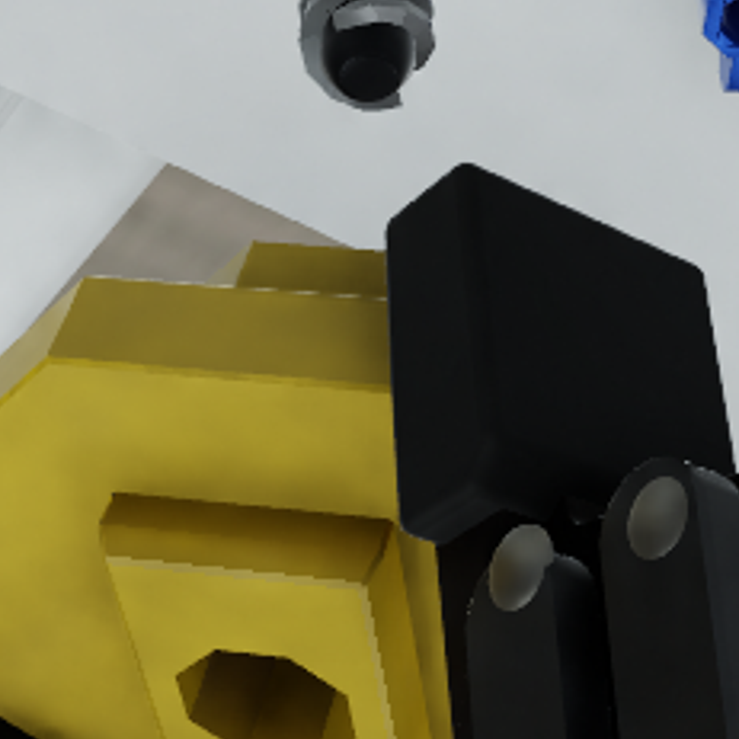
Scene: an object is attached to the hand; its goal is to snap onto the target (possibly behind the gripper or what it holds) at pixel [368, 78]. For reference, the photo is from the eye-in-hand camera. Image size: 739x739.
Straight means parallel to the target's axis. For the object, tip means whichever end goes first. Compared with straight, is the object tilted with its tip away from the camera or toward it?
It's tilted with its tip away from the camera.
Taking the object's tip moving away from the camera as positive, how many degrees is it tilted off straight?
3.8°
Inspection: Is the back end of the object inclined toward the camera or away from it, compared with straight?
The back end is inclined 3.8° toward the camera.
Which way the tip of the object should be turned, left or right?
It should be turned to the left.
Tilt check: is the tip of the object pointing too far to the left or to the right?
right
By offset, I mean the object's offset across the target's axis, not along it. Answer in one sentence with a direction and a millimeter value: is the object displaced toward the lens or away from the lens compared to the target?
It is displaced 6.3 mm away from the lens.
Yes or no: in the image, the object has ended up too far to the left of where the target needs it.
Yes
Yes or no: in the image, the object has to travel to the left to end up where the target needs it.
No
